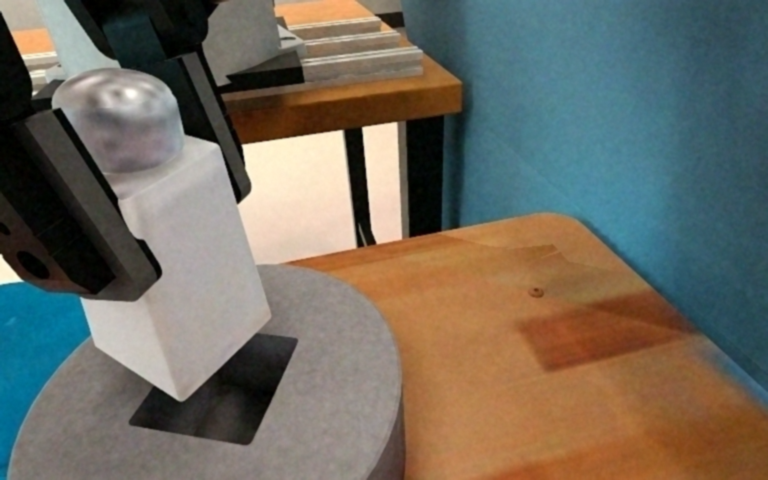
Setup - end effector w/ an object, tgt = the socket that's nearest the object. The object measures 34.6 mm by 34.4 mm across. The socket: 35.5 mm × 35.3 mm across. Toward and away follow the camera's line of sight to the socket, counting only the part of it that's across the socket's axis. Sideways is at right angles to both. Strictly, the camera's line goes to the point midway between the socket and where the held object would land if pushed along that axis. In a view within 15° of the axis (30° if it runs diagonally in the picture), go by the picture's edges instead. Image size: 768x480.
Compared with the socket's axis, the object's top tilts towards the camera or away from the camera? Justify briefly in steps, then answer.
If it were straight, the object would be seen about 49° from end-on
It's seen about 44° from end-on
Its top leans 49 - 44 = 5° towards the camera, so its bottom points away from the camera
Answer: Towards

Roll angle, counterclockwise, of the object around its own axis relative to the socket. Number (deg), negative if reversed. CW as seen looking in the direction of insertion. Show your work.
Across its bottom, its midline runs from [135, 374] to [231, 295]
Matched to the socket, that would run from [152, 381] to [217, 290]
So it's rolled about 18° clockwise
Answer: -18

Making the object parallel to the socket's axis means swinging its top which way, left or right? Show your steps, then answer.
Bottom at [188, 331]
50 mm back along its center line: [139, 182]
If it were straight, that would be at [118, 178]
The difference has a component of 18.3 px right
At about 4.99 px/mm, that's 18.3 / 4.99 = 3.7 mm
Its top leans asin(3.7 / 50) = 4° that way, so its bottom points left
Answer: Left

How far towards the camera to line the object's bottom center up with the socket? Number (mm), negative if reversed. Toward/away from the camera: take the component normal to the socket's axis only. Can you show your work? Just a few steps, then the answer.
Bottom at [188, 331], socket at [220, 378]
Gap along the axis ≈ 10.0 mm
Pushed straight in, it lands at [198, 354]
Its miss has a component of 31.1 px away from the camera
Scale that way ≈ 2.44 px/mm
Offset = 31.1 / 2.44 = 12.7 mm
Answer: 12.7

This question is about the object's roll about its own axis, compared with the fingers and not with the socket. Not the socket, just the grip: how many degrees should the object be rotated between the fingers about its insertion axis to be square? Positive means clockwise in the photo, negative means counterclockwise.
-12°

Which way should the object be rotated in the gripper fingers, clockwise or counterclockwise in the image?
Counterclockwise

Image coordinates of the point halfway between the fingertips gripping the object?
[161, 217]

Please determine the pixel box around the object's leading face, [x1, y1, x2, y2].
[93, 275, 273, 405]

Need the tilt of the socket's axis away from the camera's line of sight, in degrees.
43 degrees

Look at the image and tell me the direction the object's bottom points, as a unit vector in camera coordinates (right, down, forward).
[-0.05, 0.79, 0.61]

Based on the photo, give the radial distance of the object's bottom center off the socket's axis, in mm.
13.0 mm
